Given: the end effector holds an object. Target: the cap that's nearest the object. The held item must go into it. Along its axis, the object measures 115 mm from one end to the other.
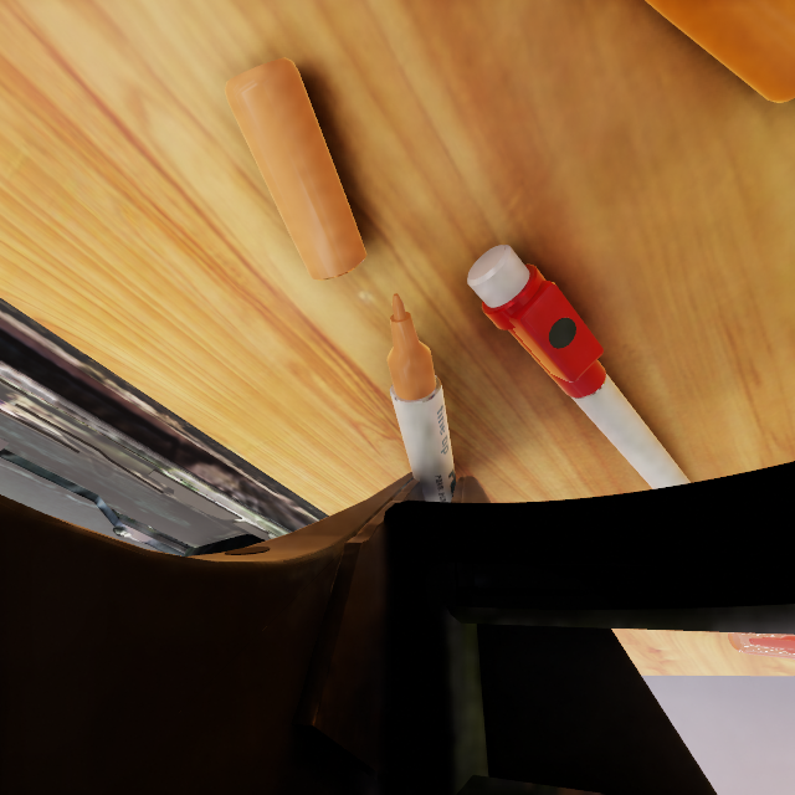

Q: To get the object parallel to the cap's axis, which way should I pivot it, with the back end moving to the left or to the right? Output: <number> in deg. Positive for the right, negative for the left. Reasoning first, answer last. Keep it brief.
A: Leading end at [395, 294]
50 mm back along its center line: [429, 453]
If it were straight, that would be at [446, 448]
The difference has a component of 17.8 px to the left
At about 3.46 px/mm, that's 17.8 / 3.46 = 5.1 mm
Its back end leans asin(5.1 / 50) = 6° that way, so its leading end points to the right
Answer: +6
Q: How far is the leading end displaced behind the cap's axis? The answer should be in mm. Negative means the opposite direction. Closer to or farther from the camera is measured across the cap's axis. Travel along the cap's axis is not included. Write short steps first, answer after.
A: Leading end at [395, 294], cap at [338, 265]
Gap along the axis ≈ 6.7 mm
Pushed straight in, it lands at [385, 263]
Its miss has a component of 14.9 px toward the viewer
Scale that way ≈ 1.82 px/mm
Offset = 14.9 / 1.82 = 8.2 mm
Answer: -8.2
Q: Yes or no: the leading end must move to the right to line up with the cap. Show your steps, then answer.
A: Leading end at [395, 294], cap at [338, 265]
Gap along the axis ≈ 6.7 mm
Pushed straight in, it lands at [385, 263]
Its miss has a component of 44.5 px to the right
Scale that way ≈ 5.08 px/mm
Offset = 44.5 / 5.08 = 8.8 mm
Answer: no
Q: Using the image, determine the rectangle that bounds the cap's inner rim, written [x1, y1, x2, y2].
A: [314, 252, 363, 279]
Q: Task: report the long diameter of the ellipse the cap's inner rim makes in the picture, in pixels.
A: 53 px
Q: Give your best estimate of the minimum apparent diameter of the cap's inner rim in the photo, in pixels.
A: 18 px
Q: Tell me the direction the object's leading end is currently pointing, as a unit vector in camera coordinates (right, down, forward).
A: [-0.19, -0.74, -0.65]
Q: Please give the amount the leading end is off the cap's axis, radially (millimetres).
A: 12.0 mm
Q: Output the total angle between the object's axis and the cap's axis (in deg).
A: 6°
